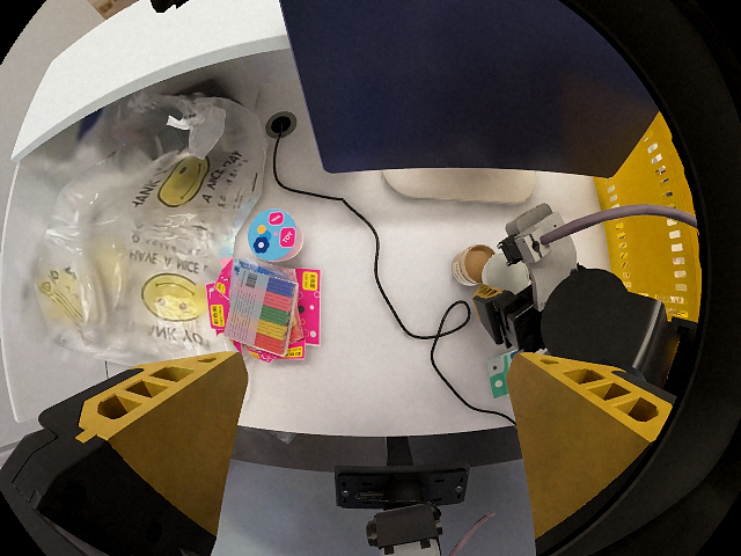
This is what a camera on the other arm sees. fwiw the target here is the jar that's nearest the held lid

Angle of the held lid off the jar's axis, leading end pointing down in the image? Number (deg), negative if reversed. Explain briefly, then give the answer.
Leading end at [503, 277]
10 mm back along its center line: [506, 275]
If it were straight, that would be at [507, 277]
The difference has a component of 2.1 px up in the image
At about 0.88 px/mm, that's 2.1 / 0.88 = 2.4 mm
Its rear end leans asin(2.4 / 10) = 14° that way, so its leading end points down in the image
So: 14

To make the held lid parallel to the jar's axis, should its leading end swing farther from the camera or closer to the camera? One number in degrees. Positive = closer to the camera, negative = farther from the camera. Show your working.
Leading end at [503, 277]
10 mm back along its center line: [506, 275]
If it were straight, that would be at [507, 277]
The difference has a component of 0.6 px closer to the camera
At about 0.77 px/mm, that's 0.6 / 0.77 = 0.8 mm
Its rear end leans asin(0.8 / 10) = 5° that way, so its leading end points farther from the camera
So: 5

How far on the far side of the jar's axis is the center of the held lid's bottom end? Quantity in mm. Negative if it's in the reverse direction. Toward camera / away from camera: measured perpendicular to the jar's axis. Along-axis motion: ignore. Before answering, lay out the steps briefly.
Leading end at [503, 277], jar at [481, 263]
Gap along the axis ≈ 23.5 mm
Pushed straight on, it lands at [496, 278]
Its miss has a component of 11.3 px farther from the camera
Scale that way ≈ 0.73 px/mm
Offset = 11.3 / 0.73 = 15.5 mm
So: 15.5
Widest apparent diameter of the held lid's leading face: 46 px
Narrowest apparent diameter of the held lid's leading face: 42 px
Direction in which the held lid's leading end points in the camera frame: [0.14, 0.27, 0.95]
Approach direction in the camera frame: [0.02, 0.05, 1.00]
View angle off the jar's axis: 21°
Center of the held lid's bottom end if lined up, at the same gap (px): [488, 261]
